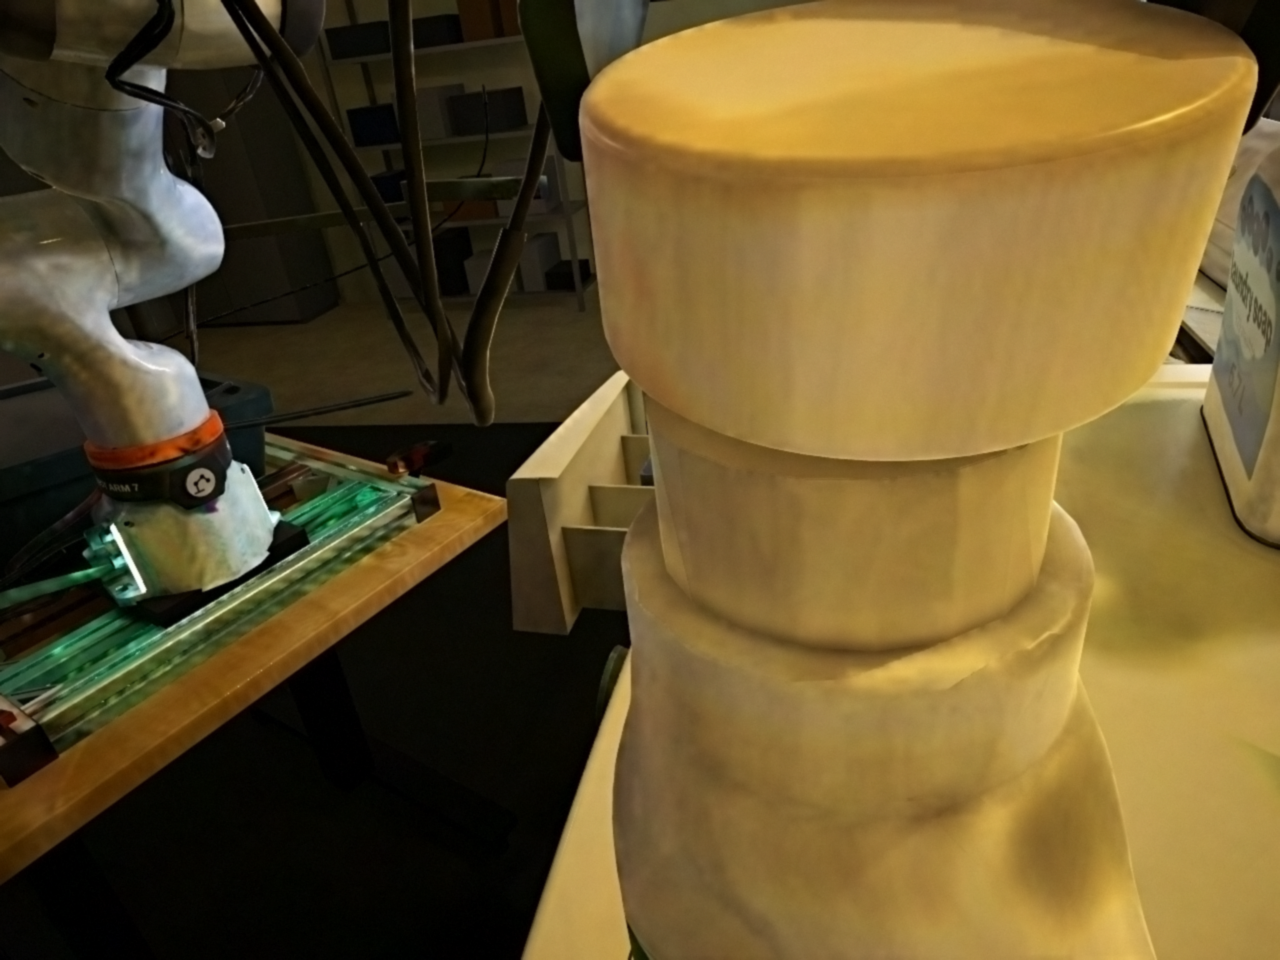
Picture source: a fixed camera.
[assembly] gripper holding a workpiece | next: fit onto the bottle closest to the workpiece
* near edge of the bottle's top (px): x=840, y=480
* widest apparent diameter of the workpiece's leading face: 563 px
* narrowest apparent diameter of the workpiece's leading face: 270 px
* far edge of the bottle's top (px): x=847, y=318
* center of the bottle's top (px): x=844, y=382
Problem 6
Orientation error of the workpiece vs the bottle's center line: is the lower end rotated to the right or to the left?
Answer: left
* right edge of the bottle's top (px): x=1067, y=379
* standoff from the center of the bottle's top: 14.5 mm
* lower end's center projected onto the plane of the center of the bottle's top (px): x=863, y=415
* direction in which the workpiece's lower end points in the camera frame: [0.11, 0.76, 0.64]
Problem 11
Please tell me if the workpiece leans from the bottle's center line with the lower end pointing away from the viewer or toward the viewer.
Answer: away
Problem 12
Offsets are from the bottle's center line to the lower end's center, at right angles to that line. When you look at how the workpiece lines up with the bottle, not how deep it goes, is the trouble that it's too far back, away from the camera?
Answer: No
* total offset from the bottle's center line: 11.2 mm
